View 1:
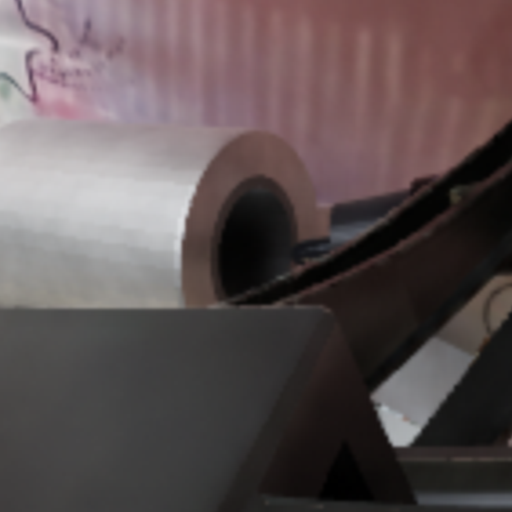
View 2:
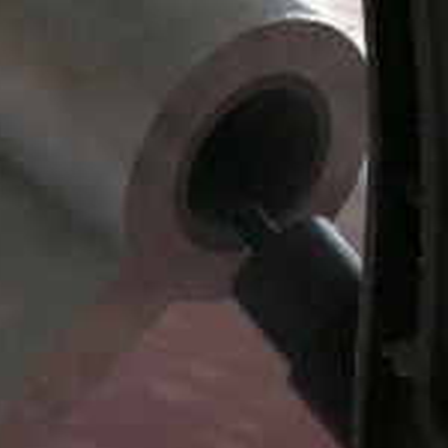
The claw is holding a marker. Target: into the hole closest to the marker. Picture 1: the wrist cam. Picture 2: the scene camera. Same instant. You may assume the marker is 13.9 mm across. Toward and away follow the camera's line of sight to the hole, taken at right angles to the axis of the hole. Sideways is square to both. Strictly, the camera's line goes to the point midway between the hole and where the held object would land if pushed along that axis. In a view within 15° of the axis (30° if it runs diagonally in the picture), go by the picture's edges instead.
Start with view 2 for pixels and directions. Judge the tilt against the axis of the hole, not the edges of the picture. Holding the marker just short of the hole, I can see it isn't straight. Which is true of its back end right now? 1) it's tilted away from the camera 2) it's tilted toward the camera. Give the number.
1
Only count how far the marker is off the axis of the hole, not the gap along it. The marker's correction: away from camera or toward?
Away from the camera.
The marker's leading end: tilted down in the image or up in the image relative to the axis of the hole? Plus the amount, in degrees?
Up, 11.6 deg
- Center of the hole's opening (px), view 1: [257, 252]
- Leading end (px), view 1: [291, 256]
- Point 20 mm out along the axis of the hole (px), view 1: [401, 266]
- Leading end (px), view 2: [235, 207]
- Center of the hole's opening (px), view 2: [254, 164]
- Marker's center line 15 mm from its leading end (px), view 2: [329, 318]
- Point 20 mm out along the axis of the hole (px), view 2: [392, 264]
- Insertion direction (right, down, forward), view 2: [-0.65, -0.46, 0.61]
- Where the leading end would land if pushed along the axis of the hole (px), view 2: [221, 196]
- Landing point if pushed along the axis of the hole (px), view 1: [277, 254]
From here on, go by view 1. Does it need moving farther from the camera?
No.
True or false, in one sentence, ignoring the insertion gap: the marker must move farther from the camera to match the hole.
False, it must not move farther from the camera.
